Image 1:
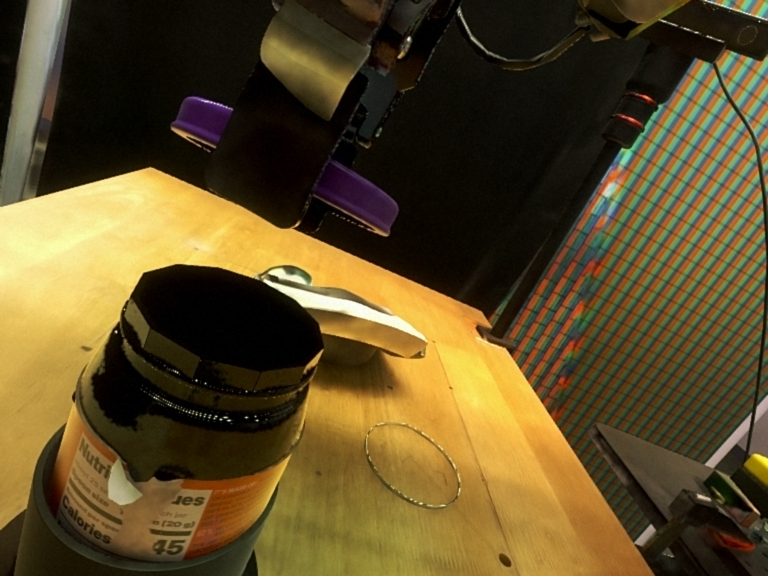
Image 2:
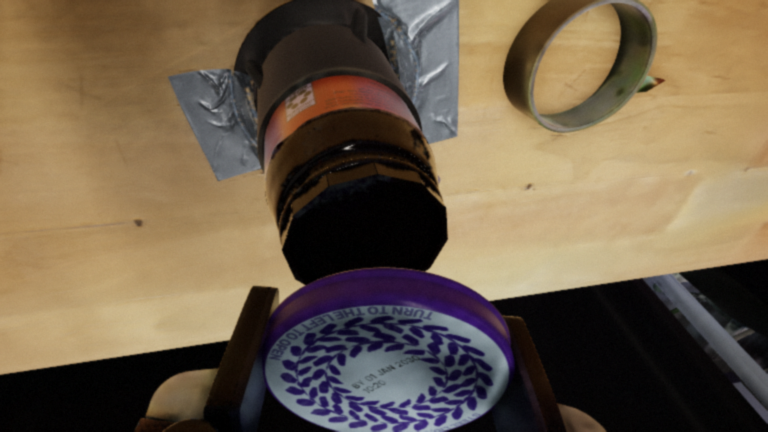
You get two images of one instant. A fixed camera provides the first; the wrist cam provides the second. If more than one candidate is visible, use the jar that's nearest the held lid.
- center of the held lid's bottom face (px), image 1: (286, 187)
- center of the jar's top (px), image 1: (237, 310)
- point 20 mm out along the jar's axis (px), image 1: (258, 255)
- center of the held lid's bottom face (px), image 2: (386, 351)
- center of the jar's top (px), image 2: (368, 245)
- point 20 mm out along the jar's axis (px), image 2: (380, 288)
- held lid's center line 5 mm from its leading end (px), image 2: (386, 368)
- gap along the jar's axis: 42.1 mm
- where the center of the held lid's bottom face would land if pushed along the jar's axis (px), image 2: (360, 246)
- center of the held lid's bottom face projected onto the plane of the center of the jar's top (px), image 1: (238, 307)

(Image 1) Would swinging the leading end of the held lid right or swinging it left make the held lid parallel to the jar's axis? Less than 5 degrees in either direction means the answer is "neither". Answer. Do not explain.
neither

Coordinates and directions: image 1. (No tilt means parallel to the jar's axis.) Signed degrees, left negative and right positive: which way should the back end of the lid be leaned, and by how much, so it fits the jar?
-3°

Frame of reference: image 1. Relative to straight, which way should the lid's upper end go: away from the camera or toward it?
Its upper end should go toward the camera.

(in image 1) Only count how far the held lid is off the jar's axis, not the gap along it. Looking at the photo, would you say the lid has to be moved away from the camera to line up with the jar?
No

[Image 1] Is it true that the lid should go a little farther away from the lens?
No
